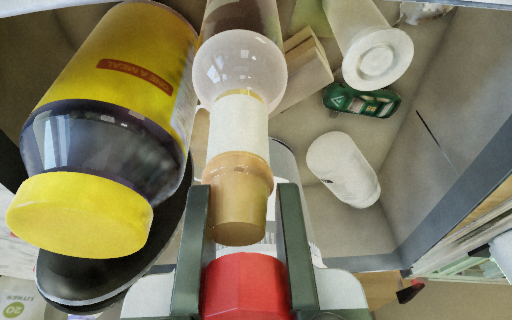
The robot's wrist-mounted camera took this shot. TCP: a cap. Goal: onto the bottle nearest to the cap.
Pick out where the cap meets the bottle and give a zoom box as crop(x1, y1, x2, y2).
crop(180, 160, 340, 320)
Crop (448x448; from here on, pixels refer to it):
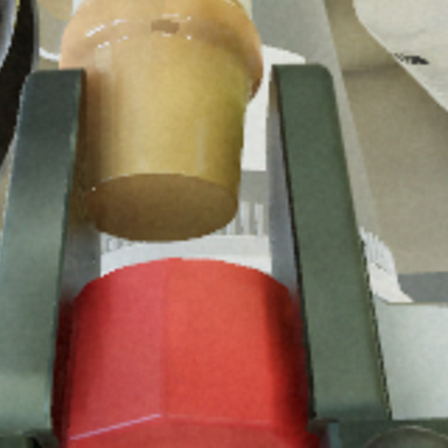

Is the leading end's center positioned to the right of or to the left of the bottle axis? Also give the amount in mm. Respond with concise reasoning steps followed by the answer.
Leading end at [184, 316], bottle at [158, 211]
Gap along the axis ≈ 11.6 mm
Pushed straight on, it lands at [184, 212]
Its miss has a component of 25.8 px right
Scale that way ≈ 8.83 px/mm
Offset = 25.8 / 8.83 = 2.9 mm
=> right, 2.9 mm

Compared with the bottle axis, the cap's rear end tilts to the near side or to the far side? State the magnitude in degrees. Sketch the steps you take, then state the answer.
If it were straight, the cap would be seen about 72° from end-on
It's seen about 63° from end-on
Its rear end leans 72 - 63 = 9° to the near side, so its leading end points to the far side
=> near side, 9 degrees

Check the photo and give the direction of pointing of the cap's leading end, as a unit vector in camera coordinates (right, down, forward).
[-0.03, -0.66, 0.75]

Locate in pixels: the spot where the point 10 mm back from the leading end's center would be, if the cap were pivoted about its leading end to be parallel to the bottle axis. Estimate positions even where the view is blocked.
[184, 422]
